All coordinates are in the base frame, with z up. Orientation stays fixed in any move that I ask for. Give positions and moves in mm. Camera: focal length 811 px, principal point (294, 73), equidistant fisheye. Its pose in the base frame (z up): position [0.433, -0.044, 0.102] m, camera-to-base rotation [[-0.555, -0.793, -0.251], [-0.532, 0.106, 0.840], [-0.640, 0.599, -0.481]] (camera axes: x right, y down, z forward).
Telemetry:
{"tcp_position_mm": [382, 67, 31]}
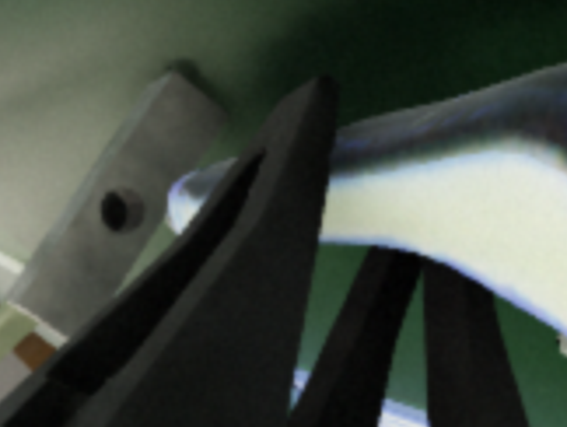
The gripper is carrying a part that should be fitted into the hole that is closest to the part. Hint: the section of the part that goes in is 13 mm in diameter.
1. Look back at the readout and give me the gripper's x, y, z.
[382, 67, 31]
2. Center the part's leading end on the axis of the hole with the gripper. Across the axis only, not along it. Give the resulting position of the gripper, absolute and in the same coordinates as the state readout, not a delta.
[389, 68, 35]
